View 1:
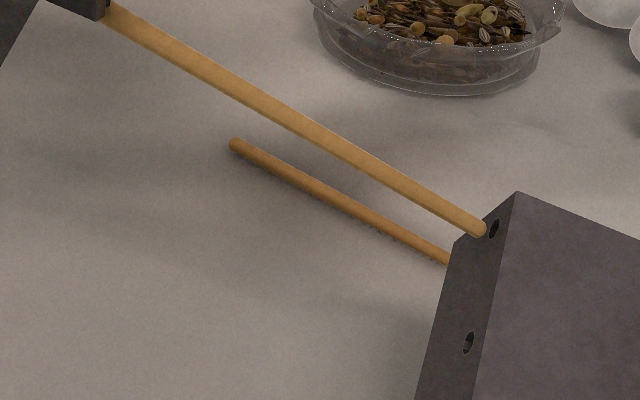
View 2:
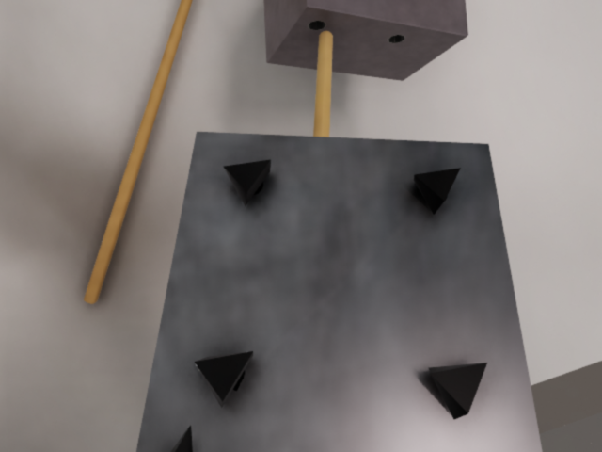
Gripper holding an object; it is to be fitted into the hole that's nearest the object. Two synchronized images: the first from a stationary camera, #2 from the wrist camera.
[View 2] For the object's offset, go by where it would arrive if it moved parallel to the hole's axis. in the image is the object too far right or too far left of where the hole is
too far right
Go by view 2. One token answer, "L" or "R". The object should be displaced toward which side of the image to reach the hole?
L
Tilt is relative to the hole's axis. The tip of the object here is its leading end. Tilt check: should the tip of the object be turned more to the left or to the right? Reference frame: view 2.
left
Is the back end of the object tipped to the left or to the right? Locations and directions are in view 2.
left
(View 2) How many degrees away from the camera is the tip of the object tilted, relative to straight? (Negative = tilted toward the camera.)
6°
